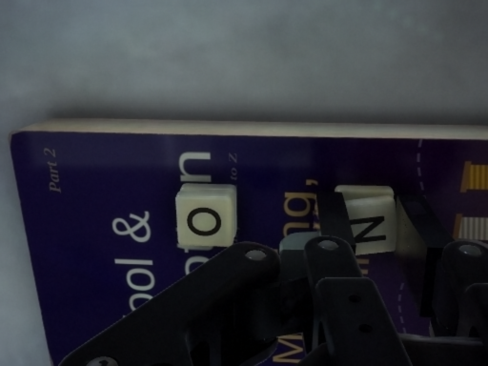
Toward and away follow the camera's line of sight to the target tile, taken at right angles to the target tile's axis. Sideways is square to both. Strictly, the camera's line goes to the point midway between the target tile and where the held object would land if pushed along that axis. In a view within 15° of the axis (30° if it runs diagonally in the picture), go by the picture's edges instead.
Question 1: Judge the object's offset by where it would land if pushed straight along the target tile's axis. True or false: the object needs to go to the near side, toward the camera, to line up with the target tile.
True
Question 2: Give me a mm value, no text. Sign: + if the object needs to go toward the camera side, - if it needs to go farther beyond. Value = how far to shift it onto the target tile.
2.4
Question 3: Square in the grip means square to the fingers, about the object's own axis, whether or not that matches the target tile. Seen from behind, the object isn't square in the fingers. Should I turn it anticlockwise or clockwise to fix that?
clockwise
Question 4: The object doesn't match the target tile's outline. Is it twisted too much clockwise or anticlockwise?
anticlockwise
